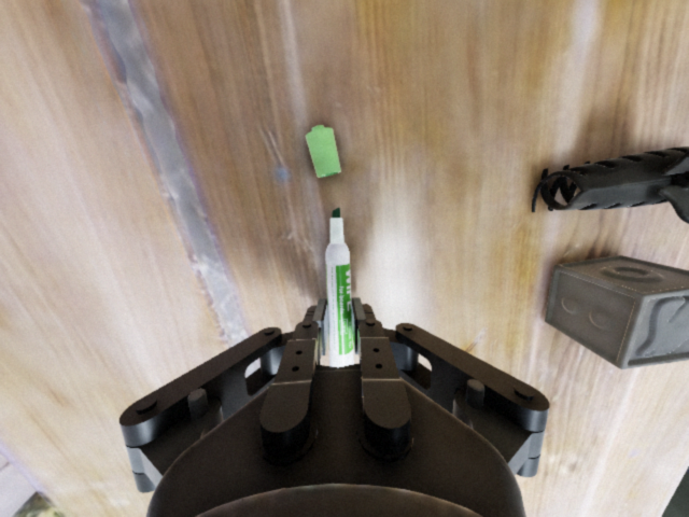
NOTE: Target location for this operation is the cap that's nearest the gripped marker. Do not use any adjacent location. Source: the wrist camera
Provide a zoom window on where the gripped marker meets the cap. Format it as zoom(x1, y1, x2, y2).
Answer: zoom(280, 150, 390, 260)
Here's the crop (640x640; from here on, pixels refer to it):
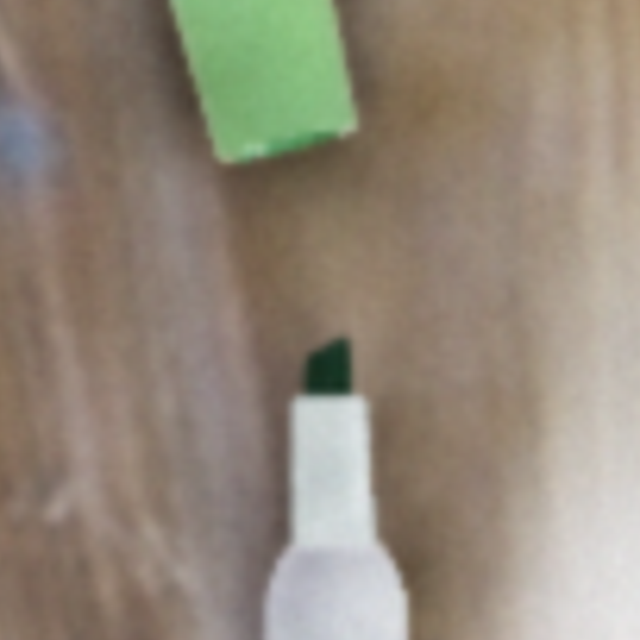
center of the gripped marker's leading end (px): (334, 335)

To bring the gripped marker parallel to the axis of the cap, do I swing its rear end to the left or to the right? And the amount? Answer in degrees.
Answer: right, 12 degrees
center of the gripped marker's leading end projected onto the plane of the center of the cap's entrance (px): (285, 140)
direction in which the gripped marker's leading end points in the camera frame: [-0.03, -0.98, -0.20]
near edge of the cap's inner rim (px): (286, 138)
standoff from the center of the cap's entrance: 20.6 mm
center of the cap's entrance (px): (288, 143)
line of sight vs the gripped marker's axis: 88 degrees
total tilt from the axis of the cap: 14 degrees
